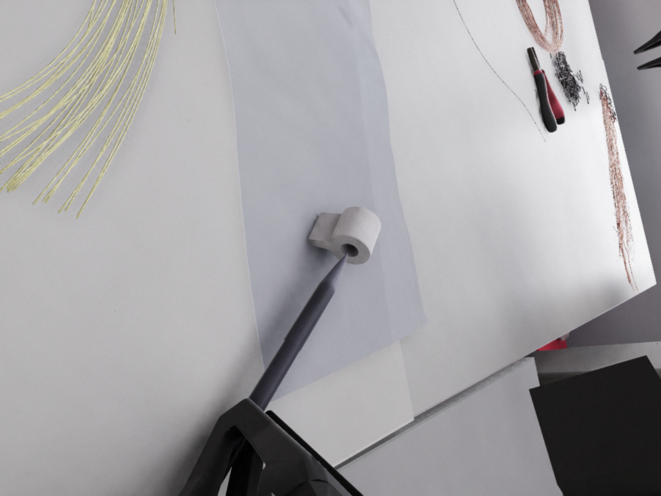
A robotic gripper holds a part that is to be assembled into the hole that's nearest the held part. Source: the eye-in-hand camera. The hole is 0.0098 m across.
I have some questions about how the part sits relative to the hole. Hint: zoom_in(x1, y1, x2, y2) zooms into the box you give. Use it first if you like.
zoom_in(290, 230, 390, 330)
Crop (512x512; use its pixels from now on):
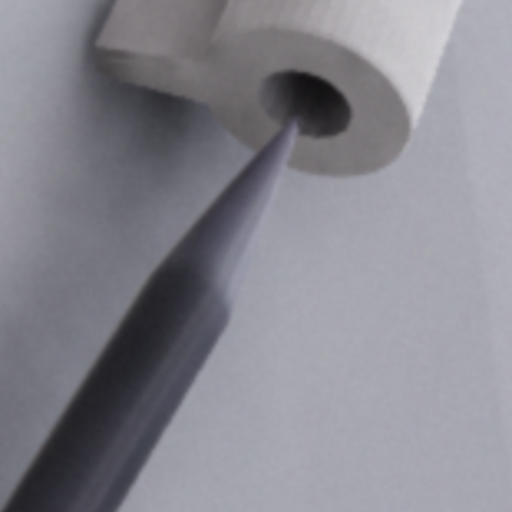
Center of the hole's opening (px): [304, 104]
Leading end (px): [296, 118]
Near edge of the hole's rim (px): [316, 75]
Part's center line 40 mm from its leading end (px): [119, 416]
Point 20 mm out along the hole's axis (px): [242, 258]
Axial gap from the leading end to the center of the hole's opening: 0.1 cm
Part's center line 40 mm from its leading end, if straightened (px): [165, 444]
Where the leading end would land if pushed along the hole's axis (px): [299, 112]
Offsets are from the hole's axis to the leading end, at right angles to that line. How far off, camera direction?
2 mm too far from the camera.
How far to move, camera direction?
2 mm toward the camera.
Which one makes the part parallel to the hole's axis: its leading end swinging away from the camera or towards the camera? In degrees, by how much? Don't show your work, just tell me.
Towards, 1°
